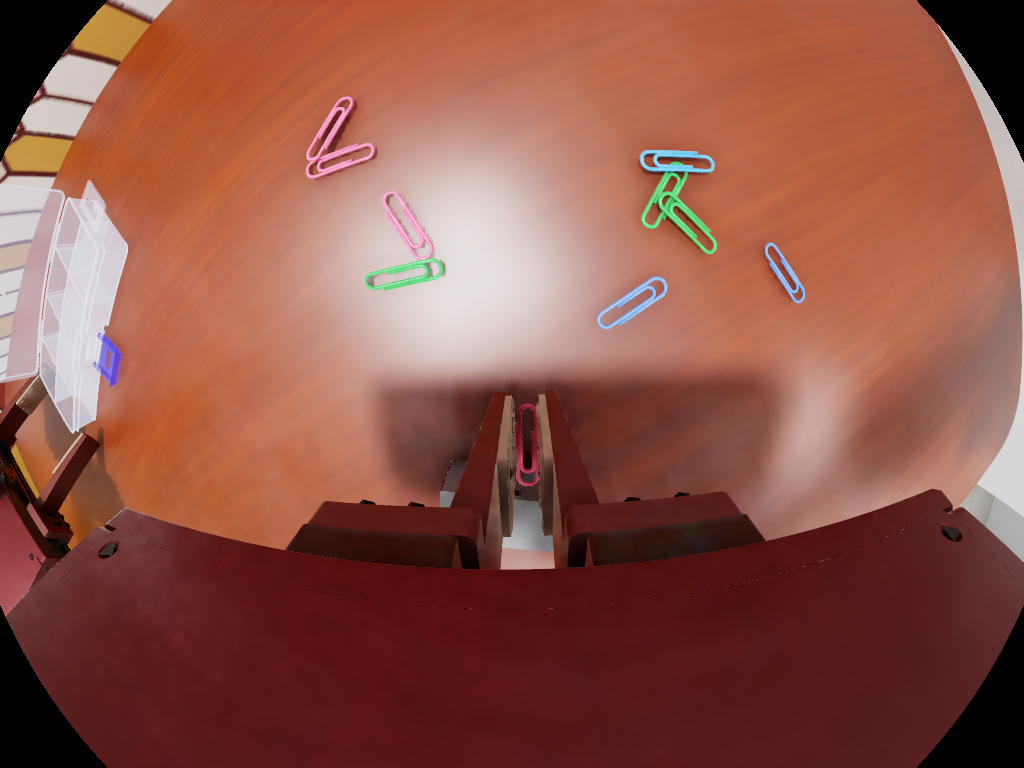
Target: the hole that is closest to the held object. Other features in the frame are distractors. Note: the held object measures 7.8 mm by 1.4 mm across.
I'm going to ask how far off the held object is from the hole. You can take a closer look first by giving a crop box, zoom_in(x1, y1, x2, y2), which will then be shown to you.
zoom_in(460, 410, 590, 540)
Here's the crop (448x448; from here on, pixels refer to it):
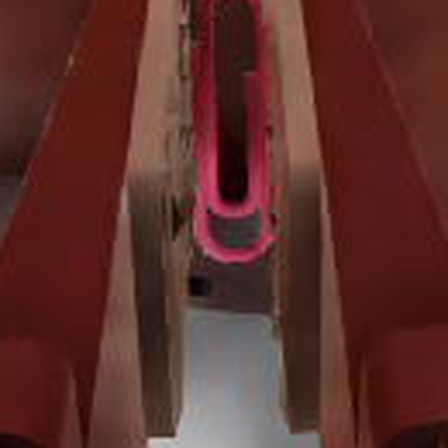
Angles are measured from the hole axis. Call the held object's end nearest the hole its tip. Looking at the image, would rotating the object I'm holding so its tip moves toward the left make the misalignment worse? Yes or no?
No
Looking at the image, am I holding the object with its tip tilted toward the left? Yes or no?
No
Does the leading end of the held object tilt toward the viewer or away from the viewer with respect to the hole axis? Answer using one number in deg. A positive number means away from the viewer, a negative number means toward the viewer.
-5
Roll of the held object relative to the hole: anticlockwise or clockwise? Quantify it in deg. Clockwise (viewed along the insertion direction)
0°
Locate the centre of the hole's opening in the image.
(158, 282)
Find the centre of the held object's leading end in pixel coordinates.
(235, 263)
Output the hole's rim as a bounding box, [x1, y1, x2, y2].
[109, 269, 207, 295]
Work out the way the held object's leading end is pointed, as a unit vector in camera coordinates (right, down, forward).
[0.04, 0.98, 0.19]
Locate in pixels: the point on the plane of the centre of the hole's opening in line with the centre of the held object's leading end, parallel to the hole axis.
(231, 291)
